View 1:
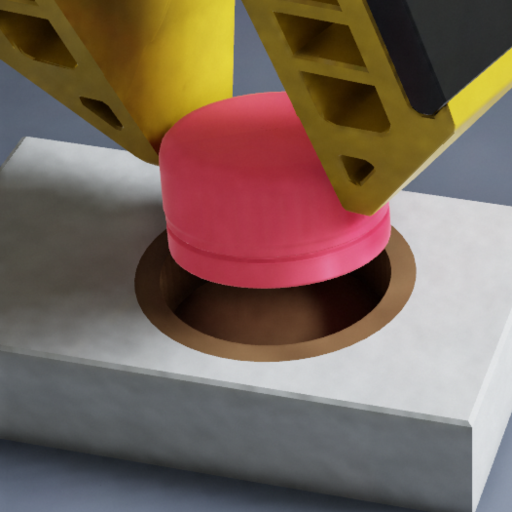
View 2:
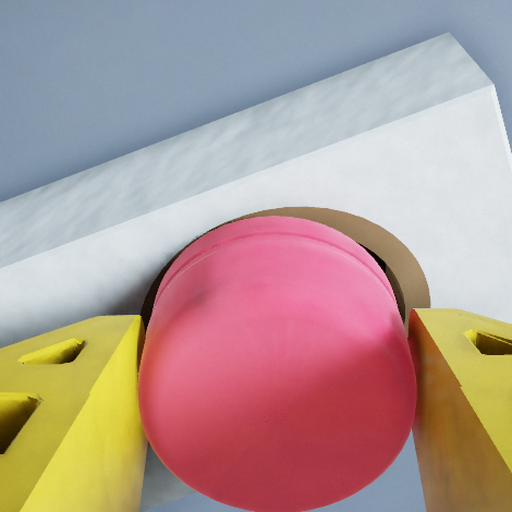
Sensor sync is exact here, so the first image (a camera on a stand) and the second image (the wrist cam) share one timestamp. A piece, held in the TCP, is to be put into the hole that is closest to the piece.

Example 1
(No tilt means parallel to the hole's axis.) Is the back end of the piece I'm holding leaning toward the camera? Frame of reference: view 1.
No.
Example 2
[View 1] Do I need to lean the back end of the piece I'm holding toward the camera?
Yes.
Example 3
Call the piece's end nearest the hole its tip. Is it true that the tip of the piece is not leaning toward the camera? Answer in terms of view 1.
No
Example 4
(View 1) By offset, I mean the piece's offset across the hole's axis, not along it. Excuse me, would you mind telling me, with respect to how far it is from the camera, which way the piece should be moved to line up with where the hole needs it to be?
Nearer the camera
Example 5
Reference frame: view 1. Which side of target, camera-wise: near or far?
Far.
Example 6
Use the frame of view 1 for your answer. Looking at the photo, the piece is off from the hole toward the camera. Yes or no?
No
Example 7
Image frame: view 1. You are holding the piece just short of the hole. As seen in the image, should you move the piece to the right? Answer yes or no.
No
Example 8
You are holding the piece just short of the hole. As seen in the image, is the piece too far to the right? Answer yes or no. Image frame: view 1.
Yes
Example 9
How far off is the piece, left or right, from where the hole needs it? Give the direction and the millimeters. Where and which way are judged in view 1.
1.0 mm right
